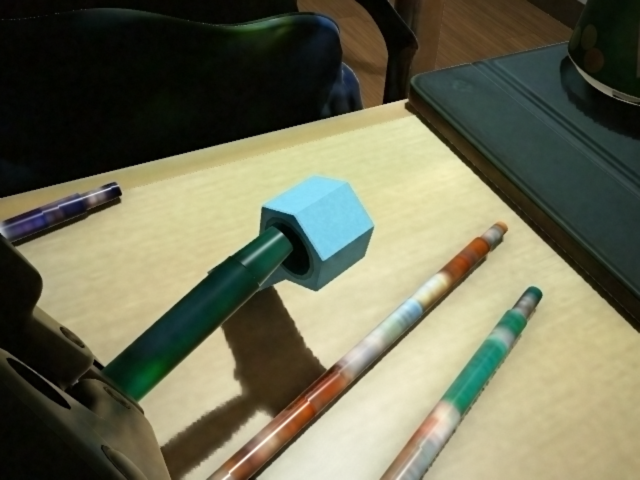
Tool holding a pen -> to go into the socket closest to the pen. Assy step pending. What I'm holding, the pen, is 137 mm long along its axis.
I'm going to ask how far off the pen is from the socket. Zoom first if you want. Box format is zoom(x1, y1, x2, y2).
zoom(160, 160, 360, 360)
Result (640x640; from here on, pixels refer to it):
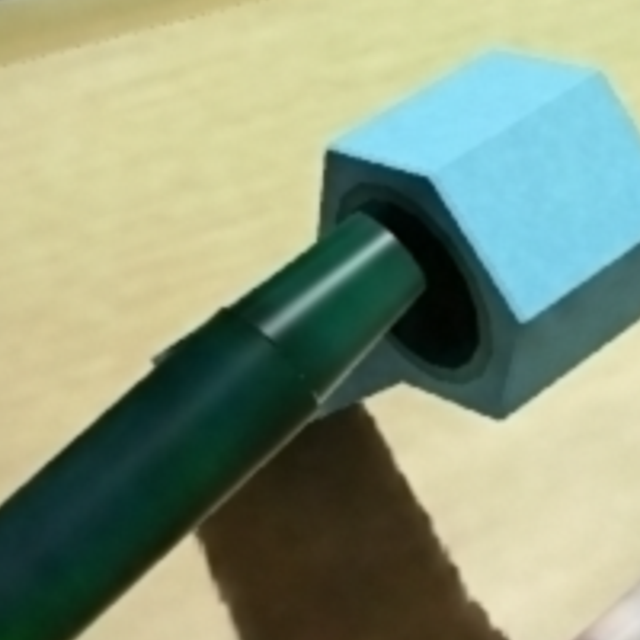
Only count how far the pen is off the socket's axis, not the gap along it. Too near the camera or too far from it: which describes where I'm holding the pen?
Too near the camera.
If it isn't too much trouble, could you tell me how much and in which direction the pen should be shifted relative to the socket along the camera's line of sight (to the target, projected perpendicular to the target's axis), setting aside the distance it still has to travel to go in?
5.0 mm away from the camera
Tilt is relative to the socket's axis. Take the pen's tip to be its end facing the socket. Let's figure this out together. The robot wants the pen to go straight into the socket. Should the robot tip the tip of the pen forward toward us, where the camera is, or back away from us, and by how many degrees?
Back away from us, 14 degrees.
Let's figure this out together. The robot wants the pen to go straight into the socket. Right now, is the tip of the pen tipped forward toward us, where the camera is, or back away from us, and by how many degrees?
Forward toward us, 14 degrees.
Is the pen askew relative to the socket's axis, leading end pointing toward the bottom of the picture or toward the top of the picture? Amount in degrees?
9 degrees up
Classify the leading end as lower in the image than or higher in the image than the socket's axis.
Higher
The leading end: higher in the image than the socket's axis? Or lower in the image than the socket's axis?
Higher
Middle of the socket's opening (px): (411, 285)
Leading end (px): (390, 249)
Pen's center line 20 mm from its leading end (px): (214, 410)
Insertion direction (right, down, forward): [0.71, -0.47, 0.53]
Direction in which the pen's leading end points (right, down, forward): [0.70, -0.65, 0.29]
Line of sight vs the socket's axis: 61 degrees
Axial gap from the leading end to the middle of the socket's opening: 0.0026 m
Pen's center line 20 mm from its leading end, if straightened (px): (202, 369)
